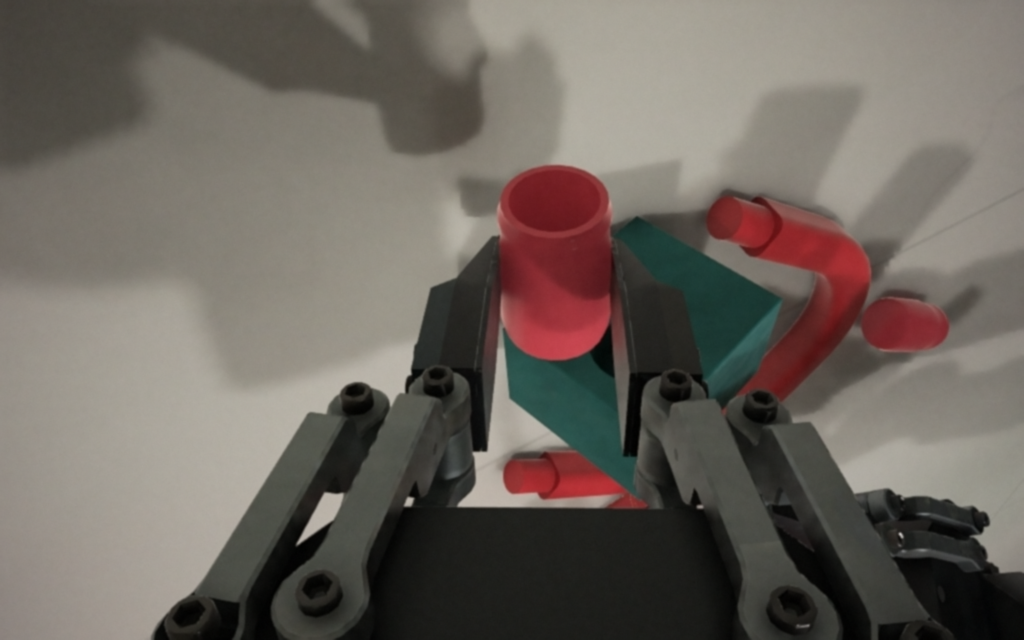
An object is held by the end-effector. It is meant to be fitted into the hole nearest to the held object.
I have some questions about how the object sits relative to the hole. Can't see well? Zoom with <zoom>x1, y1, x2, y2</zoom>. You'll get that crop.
<zoom>320, 150, 780, 610</zoom>
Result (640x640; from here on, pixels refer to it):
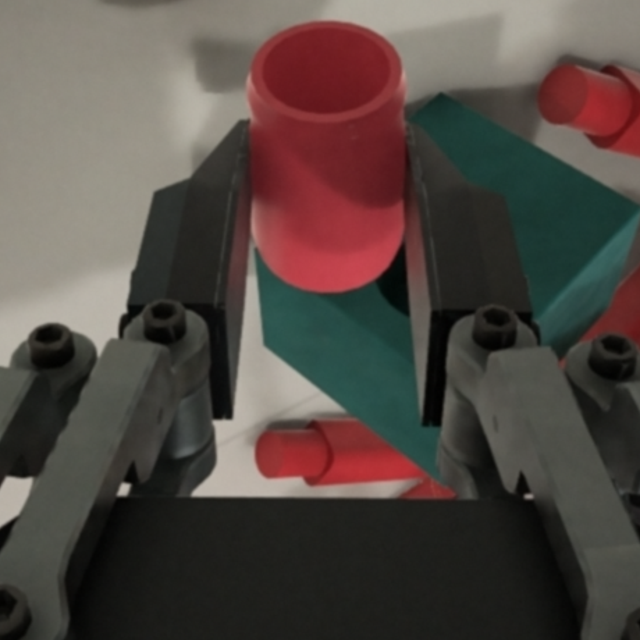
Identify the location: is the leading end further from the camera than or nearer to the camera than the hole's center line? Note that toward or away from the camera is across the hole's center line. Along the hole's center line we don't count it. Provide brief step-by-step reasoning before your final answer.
Leading end at (328, 240), hole at (439, 270)
Gap along the axis ≈ 33.2 mm
Pushed straight in, it lands at (329, 339)
Its miss has a component of 76.6 px nearer to the camera
Scale that way ≈ 3.81 px/mm
Offset = 76.6 / 3.81 = 20.1 mm
Answer: Nearer
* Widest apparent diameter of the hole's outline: 133 px
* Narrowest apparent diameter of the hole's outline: 104 px
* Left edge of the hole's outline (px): (373, 266)
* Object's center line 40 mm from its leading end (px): (326, 78)
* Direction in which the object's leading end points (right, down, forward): [0.05, 0.64, 0.77]
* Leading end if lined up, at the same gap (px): (452, 167)
